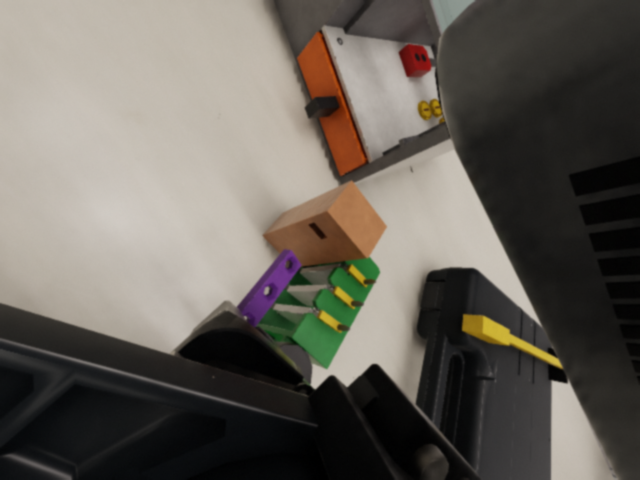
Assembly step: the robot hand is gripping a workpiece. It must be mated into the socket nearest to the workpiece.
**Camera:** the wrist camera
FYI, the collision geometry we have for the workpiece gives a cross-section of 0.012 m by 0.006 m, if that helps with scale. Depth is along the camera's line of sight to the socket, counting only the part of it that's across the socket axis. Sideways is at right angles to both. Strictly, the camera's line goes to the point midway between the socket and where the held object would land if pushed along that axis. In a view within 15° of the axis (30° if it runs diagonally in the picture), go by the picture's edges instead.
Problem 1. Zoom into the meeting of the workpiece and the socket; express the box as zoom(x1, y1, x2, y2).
zoom(200, 190, 360, 350)
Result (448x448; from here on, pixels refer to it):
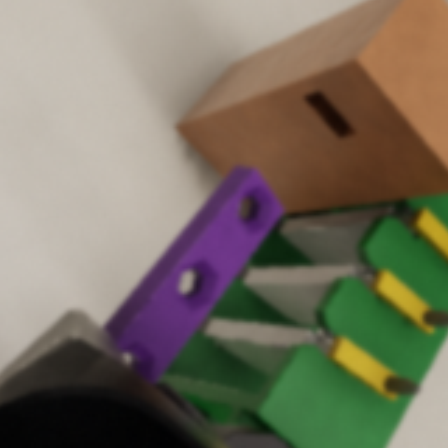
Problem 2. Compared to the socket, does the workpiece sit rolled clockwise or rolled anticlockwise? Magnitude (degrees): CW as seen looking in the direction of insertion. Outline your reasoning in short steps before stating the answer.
Across its leading end, its midline runs from [245, 165] to [275, 208]
Matched to the socket, that would run from [240, 166] to [281, 208]
So it's rolled about 17° clockwise
Answer: 17 deg clockwise
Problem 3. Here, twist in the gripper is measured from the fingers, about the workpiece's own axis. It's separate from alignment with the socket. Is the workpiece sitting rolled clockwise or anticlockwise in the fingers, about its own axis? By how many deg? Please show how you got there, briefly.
Across its leading end, its midline runs from [245, 165] to [275, 208]
Square in the fingers, that would run from [240, 165] to [280, 208]
So it's rolled about 15° clockwise
Answer: 15 deg clockwise
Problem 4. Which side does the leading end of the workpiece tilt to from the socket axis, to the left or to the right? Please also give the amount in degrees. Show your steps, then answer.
Leading end at [260, 187]
30 mm back along its center line: [164, 311]
If it were straight, that would be at [163, 311]
The difference has a component of 0.2 px to the right
At about 5.73 px/mm, that's 0.2 / 5.73 = 0.0 mm
Its tail end leans asin(0.0 / 30) = 0° that way
Answer: 0 deg
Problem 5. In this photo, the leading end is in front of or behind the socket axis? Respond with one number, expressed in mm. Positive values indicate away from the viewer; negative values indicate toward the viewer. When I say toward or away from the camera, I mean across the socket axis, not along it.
-4.1
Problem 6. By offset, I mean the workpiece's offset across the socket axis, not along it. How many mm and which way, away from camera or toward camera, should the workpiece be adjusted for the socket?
4.1 mm away from the camera.
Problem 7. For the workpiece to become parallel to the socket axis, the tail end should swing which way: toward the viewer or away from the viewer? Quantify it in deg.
1 deg away
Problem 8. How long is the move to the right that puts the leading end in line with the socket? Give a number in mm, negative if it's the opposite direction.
2.0
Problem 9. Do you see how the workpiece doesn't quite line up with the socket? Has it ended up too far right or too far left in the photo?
It's ended up too far left.
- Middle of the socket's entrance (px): [329, 115]
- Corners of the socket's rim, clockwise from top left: [302, 96], [319, 90], [357, 133], [339, 138]
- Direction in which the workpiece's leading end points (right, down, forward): [0.51, -0.69, 0.51]
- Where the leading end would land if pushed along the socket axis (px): [328, 101]
